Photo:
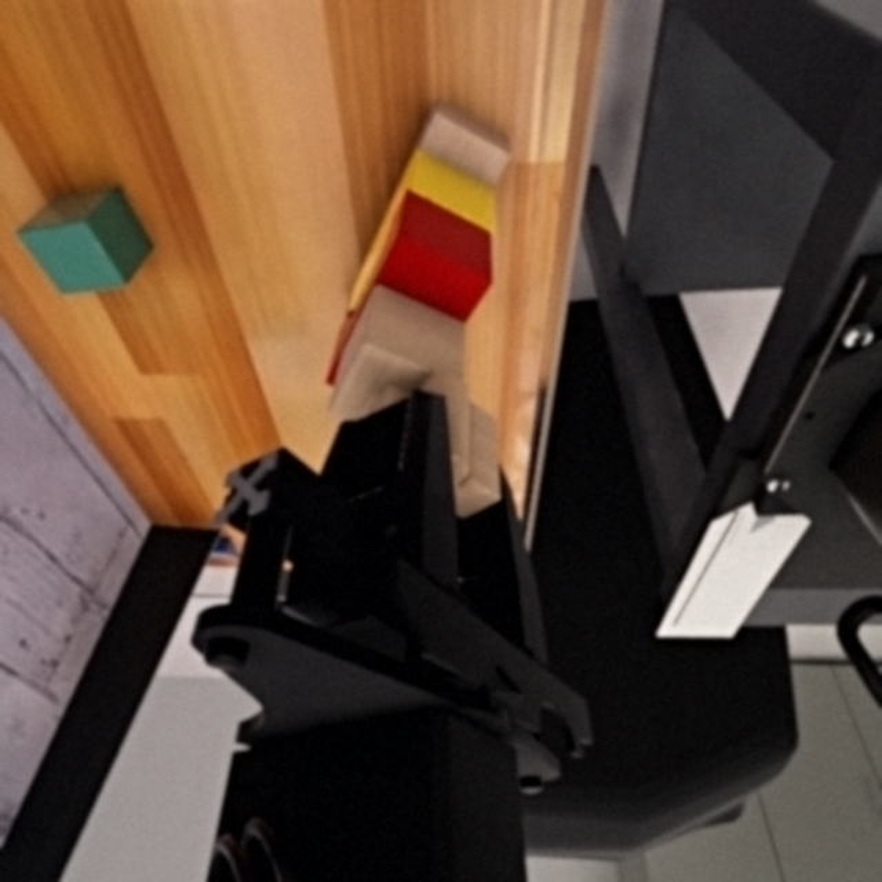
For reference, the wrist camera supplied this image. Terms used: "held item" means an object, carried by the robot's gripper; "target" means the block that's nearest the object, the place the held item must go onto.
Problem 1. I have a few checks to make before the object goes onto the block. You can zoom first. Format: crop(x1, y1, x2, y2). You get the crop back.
crop(300, 170, 670, 540)
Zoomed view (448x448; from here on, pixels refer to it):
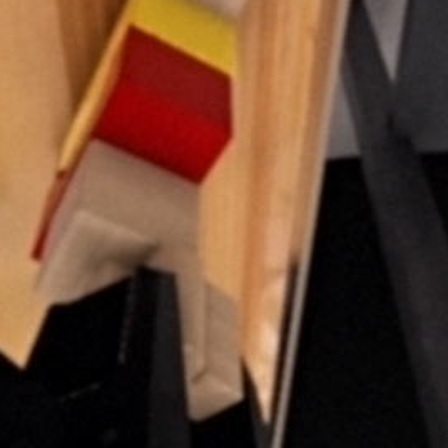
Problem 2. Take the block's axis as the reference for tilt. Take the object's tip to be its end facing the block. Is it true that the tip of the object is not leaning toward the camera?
No
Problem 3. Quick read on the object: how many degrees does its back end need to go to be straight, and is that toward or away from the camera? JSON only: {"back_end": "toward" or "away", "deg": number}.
{"back_end": "toward", "deg": 2}
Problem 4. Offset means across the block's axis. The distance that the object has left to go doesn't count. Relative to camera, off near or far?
Near
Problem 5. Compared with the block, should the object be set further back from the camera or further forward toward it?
Further back
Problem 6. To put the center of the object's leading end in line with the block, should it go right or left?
Left
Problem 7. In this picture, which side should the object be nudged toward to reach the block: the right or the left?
It should be nudged toward the left.
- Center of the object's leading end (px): (161, 293)
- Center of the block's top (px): (113, 281)
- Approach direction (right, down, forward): [0.04, -0.74, 0.67]
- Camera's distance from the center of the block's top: 15.7 cm
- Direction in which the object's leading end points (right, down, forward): [0.04, -0.77, 0.64]
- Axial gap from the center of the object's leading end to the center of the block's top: 3.2 mm
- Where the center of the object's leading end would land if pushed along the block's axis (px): (162, 283)
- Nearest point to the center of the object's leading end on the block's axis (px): (111, 292)
